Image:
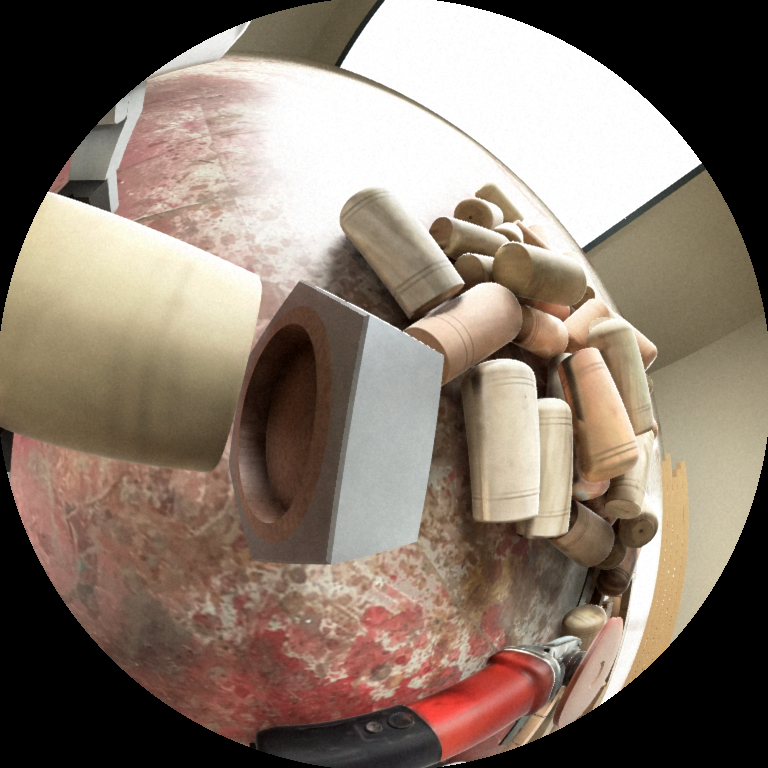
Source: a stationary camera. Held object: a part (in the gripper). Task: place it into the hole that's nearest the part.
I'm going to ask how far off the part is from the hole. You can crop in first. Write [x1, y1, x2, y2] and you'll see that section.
[0, 160, 440, 600]
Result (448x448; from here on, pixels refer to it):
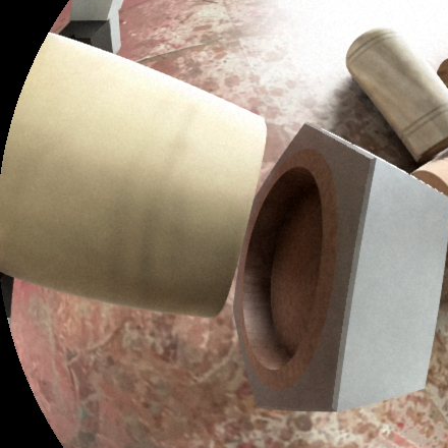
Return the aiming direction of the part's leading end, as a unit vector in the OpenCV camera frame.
[0.70, 0.23, 0.67]
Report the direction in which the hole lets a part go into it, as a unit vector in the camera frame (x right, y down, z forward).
[0.70, 0.23, 0.68]
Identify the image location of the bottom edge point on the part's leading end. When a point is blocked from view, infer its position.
(211, 314)
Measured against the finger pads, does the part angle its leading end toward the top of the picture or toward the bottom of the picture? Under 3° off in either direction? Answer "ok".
ok
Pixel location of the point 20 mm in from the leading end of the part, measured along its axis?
(162, 196)
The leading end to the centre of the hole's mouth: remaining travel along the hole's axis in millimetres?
14.5 mm
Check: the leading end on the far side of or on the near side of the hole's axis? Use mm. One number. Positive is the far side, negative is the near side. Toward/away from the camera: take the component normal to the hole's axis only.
3.1
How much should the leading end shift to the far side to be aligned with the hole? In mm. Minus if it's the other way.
-3.1
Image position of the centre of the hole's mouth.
(270, 264)
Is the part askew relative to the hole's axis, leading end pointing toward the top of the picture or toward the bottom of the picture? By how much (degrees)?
0°
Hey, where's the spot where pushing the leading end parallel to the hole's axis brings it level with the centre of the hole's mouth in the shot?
(274, 227)
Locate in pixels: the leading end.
(228, 215)
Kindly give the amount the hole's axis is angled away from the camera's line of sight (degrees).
70
